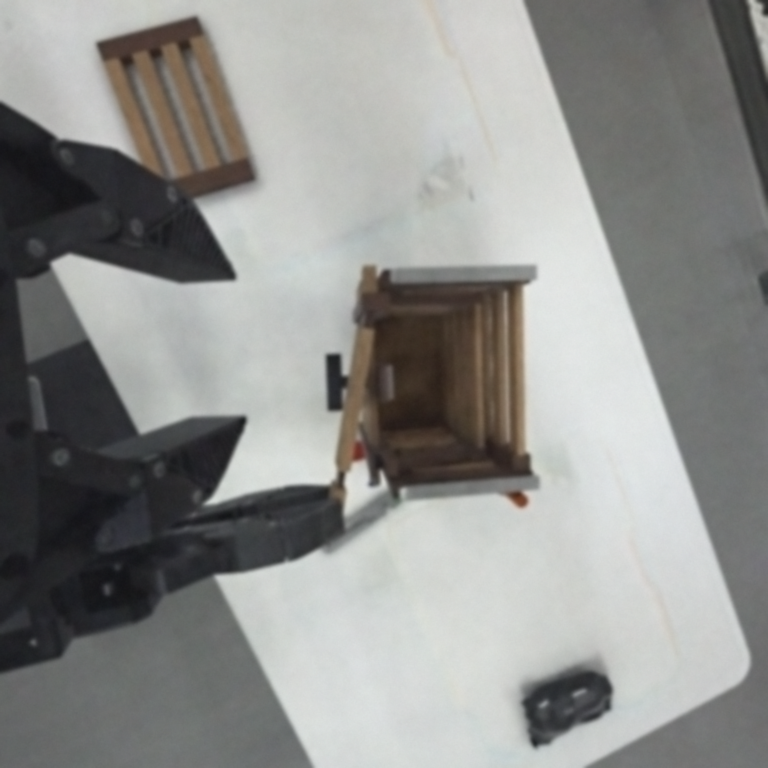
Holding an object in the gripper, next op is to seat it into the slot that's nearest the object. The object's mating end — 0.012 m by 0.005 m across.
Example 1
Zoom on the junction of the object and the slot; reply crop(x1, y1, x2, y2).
crop(330, 280, 430, 380)
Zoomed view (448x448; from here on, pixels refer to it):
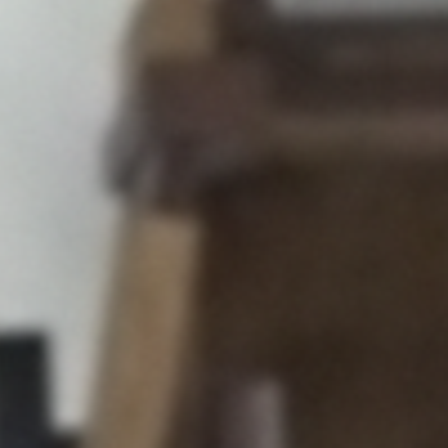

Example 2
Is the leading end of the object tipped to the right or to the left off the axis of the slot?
Right

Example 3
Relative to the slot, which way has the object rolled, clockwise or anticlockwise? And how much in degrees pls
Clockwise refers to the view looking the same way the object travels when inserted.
Can't tell exactly from this view: probably between 25° clockwise and 3° anticlockwise. I'd look again from closer, or from another side.

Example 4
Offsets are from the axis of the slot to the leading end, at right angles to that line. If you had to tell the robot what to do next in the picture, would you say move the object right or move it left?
I'd say move it right.

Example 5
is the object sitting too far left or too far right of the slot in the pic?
too far left
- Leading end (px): (168, 155)
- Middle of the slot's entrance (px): (182, 142)
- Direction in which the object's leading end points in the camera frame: [0.17, -0.98, -0.08]
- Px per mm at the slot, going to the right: 6.3
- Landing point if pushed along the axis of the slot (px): (167, 142)
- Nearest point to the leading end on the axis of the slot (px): (183, 155)
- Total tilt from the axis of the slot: 12°
